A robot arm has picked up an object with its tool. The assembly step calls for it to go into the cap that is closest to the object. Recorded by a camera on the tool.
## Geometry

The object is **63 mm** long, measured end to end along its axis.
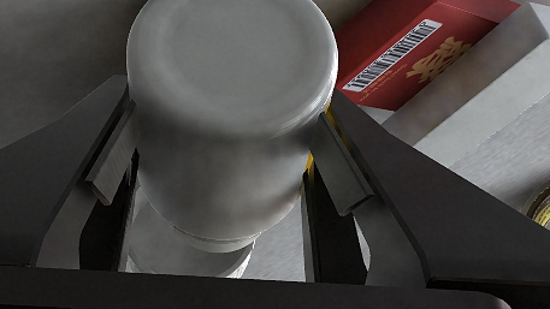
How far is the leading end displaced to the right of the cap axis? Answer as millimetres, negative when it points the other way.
6.4
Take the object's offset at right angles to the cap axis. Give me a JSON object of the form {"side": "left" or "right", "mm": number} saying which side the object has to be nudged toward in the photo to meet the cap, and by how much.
{"side": "left", "mm": 6.4}
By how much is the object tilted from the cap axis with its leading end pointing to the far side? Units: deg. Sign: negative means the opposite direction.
-1
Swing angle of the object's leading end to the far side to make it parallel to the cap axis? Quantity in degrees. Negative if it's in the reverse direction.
1
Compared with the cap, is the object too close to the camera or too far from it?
Too far
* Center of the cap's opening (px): x=189, y=221
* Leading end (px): x=218, y=202
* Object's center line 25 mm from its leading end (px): x=223, y=150
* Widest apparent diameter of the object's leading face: 107 px
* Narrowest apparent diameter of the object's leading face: 97 px
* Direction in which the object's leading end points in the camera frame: [-0.04, 0.54, 0.84]
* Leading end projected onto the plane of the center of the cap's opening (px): x=216, y=213
